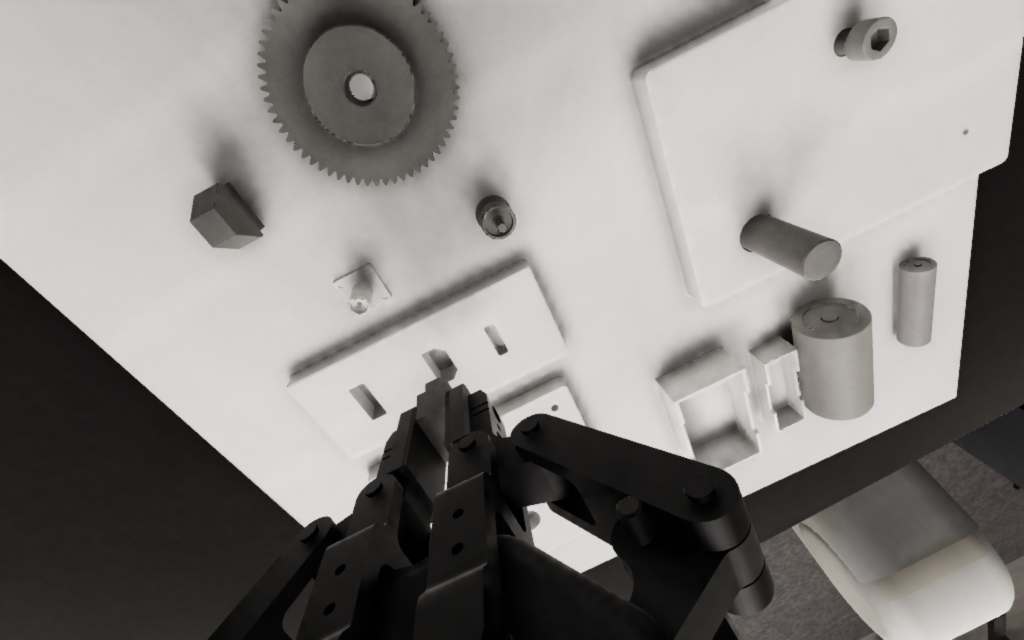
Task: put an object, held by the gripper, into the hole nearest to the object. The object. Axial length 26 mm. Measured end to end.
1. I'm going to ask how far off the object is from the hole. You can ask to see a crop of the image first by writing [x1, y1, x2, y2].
[390, 310, 530, 450]
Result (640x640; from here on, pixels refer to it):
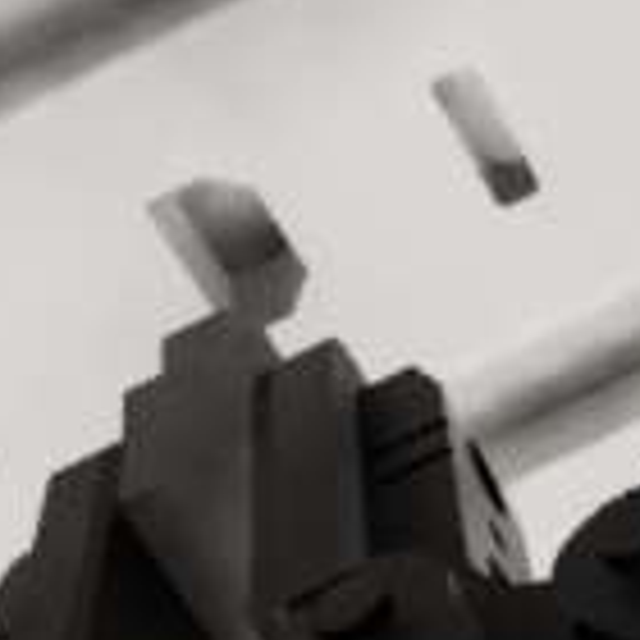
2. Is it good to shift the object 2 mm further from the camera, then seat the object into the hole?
No. Tilt the object's tail end 5° further from the camera, pivoting on its leading end. Then make that move, and push it straight in.
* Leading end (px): [249, 389]
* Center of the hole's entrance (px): [234, 253]
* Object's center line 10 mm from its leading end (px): [251, 453]
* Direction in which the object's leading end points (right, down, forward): [-0.16, -0.38, 0.91]
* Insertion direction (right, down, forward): [-0.19, -0.45, 0.87]
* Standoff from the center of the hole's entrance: 25 mm
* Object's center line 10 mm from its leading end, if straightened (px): [256, 460]
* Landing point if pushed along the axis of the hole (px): [234, 238]
